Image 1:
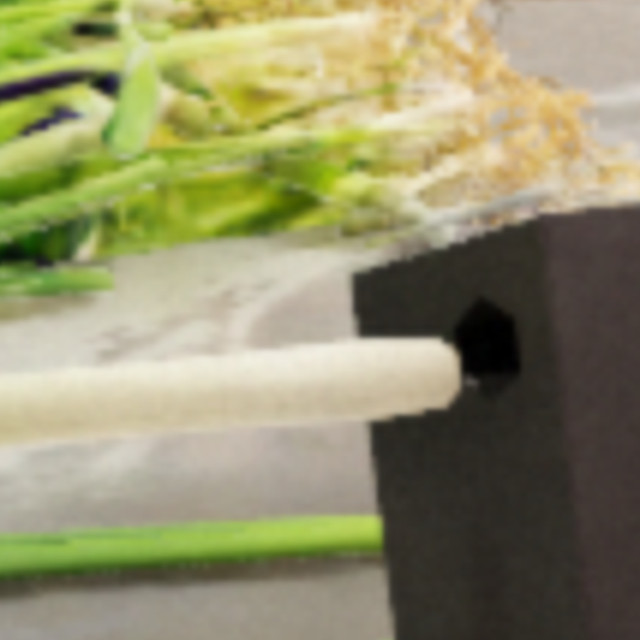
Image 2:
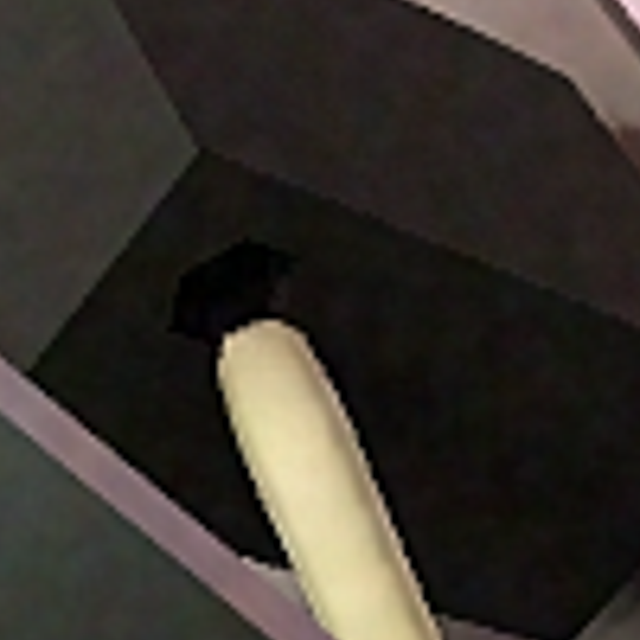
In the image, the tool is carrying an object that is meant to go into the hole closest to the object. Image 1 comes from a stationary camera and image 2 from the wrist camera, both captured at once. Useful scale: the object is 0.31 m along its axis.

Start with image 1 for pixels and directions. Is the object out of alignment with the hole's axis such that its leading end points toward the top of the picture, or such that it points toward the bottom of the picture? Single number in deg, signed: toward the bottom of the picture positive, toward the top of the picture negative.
2
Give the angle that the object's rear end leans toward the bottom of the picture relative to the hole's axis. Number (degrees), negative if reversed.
-2
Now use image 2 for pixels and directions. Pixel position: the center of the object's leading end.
(252, 338)
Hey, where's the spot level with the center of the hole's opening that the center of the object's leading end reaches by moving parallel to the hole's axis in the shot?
(239, 314)
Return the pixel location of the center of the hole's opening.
(233, 294)
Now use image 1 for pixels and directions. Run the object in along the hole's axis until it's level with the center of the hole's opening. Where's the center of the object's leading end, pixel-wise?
(479, 368)
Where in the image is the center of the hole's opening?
(486, 349)
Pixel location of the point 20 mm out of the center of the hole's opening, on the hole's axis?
(284, 375)
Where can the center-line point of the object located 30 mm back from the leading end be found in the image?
(134, 400)
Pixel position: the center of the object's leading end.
(455, 372)
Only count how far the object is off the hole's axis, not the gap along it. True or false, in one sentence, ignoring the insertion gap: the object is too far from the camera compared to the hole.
True, it is too far from the camera.
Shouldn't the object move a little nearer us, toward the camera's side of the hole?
Yes
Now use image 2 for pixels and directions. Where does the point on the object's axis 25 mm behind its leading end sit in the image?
(373, 616)
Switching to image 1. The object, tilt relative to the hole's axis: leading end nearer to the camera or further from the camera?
Nearer
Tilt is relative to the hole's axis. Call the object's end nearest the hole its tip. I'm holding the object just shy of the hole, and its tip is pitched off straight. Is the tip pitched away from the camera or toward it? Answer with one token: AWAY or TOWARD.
TOWARD
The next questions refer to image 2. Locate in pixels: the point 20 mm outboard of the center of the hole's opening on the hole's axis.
(346, 499)
